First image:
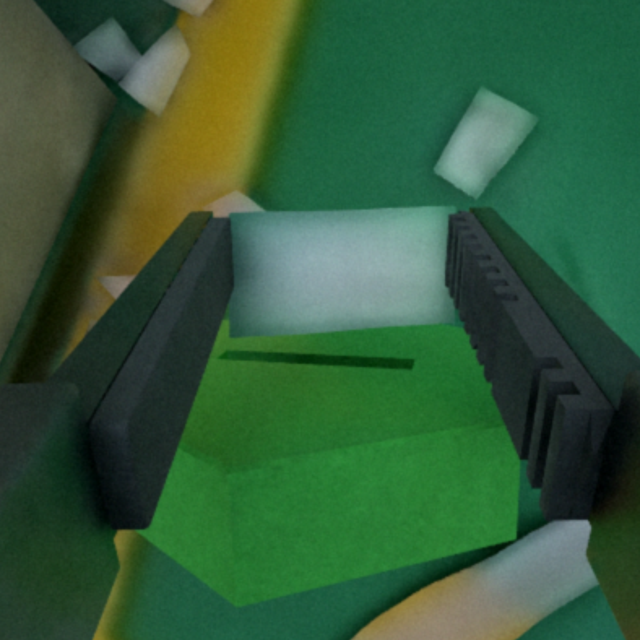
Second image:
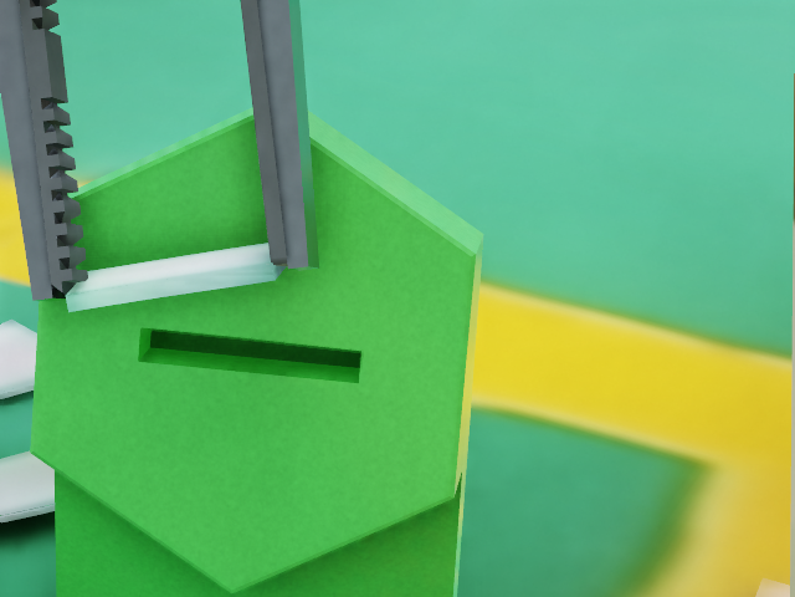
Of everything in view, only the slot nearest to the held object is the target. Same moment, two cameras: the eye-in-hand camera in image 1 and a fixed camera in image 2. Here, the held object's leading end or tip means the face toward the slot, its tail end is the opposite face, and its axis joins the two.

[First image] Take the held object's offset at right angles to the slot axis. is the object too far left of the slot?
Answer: no

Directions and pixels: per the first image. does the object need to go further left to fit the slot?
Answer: yes

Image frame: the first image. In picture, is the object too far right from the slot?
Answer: Yes

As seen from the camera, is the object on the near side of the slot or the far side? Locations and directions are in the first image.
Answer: near
